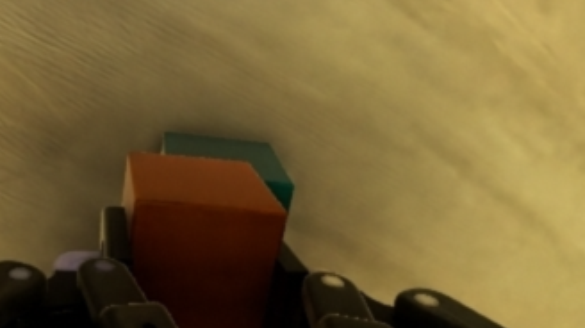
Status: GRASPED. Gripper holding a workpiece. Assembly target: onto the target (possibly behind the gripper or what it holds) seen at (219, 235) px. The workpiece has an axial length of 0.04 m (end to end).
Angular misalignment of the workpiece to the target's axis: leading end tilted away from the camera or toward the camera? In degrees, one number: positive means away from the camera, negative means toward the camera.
1
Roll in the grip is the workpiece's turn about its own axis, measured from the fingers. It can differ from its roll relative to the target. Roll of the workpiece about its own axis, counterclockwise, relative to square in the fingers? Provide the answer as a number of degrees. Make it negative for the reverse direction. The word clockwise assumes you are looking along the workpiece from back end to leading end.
-1
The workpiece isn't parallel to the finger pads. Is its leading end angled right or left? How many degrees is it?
right, 1°
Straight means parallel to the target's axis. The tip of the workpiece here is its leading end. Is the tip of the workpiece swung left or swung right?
It's swung left.
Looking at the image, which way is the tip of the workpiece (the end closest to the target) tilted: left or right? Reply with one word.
left
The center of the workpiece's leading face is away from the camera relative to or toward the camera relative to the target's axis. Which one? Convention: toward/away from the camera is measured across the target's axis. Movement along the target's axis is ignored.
toward
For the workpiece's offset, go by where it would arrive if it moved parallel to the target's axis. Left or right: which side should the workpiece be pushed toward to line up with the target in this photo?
right
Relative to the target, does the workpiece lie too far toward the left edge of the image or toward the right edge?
It lies too far toward the left edge.
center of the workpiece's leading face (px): (180,211)
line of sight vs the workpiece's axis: 25°
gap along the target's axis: 32.3 mm
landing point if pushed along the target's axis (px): (176,174)
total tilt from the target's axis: 5°
